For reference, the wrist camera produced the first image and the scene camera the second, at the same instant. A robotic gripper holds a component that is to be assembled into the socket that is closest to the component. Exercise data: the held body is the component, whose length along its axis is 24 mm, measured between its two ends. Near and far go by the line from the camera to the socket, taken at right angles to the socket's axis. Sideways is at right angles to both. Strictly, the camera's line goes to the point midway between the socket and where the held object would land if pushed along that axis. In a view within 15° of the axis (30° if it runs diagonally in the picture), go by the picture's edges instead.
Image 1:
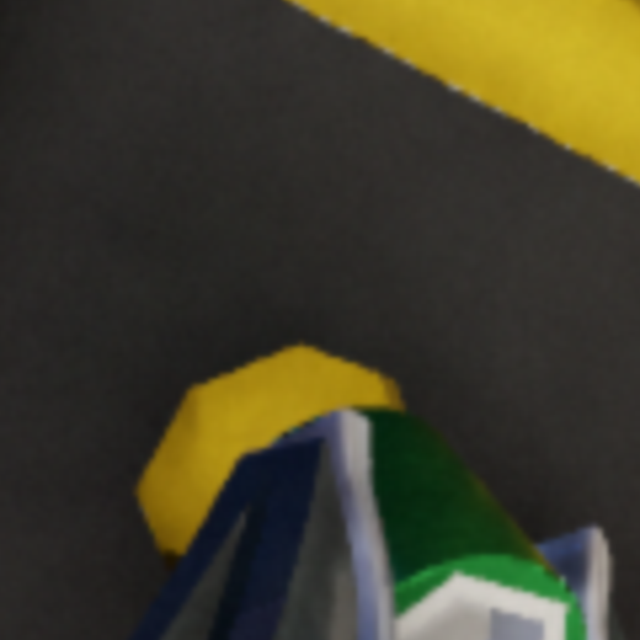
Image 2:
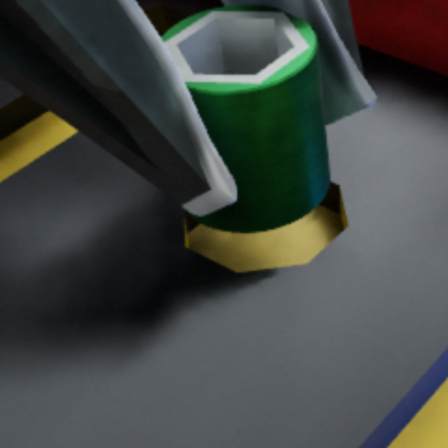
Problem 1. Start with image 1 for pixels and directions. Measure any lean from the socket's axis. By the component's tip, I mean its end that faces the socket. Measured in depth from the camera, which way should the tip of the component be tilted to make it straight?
Away from the camera
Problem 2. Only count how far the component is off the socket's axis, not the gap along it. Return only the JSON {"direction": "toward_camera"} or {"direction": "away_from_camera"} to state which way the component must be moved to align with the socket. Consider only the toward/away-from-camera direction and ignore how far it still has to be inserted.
{"direction": "toward_camera"}
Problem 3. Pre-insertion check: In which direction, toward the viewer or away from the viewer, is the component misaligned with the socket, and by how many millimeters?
Away from the viewer, 1.5 mm
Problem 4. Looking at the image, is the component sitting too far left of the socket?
No
